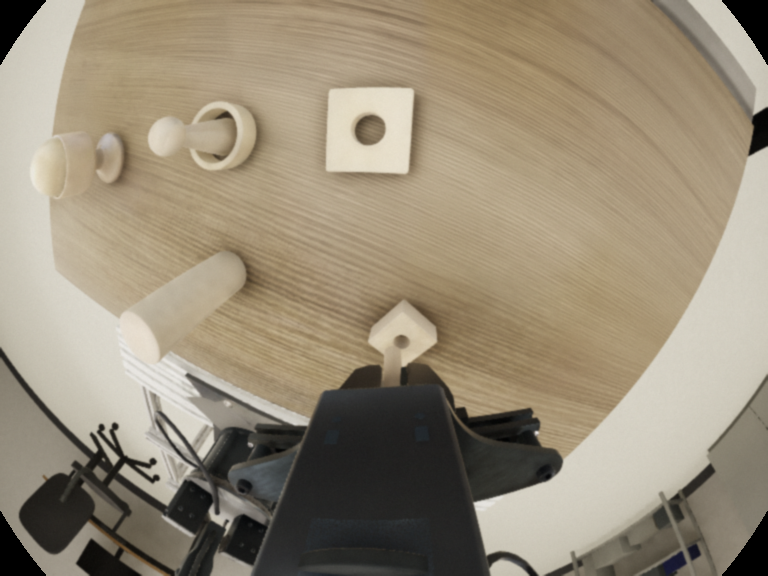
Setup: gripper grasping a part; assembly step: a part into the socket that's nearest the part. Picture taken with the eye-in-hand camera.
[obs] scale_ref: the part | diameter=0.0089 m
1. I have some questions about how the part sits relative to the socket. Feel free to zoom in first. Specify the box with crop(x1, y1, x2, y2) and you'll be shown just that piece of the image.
crop(350, 300, 480, 430)
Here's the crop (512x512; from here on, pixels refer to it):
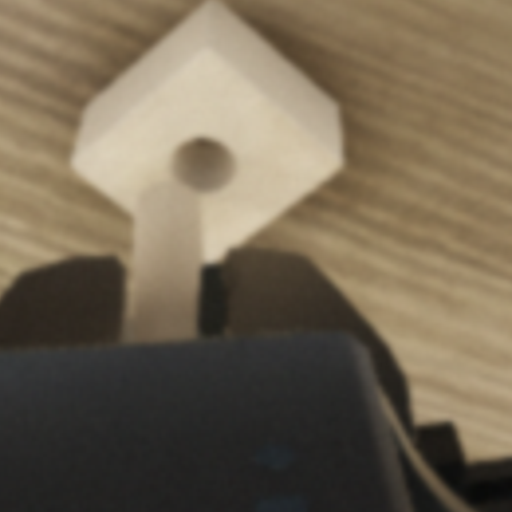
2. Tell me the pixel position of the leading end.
[167, 205]
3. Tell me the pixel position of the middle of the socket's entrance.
[203, 167]
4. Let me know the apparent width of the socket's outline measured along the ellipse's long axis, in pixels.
65 px
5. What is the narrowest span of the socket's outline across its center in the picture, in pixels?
54 px
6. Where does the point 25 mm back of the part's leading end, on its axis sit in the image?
[170, 328]
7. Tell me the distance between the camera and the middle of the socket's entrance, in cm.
18.2 cm
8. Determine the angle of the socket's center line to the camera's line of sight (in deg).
34°
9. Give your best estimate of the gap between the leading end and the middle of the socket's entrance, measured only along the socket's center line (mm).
19.2 mm
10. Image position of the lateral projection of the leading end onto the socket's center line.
[195, 244]
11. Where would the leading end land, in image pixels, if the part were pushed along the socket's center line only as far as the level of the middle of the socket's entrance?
[177, 129]
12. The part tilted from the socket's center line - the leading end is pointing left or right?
Left
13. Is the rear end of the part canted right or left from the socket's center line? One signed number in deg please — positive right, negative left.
5
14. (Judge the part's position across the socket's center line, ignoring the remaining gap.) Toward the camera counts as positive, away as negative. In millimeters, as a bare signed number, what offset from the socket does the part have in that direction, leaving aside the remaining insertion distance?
6.2
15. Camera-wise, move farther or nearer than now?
Farther
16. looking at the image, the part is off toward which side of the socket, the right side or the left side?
the left side
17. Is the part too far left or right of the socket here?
left
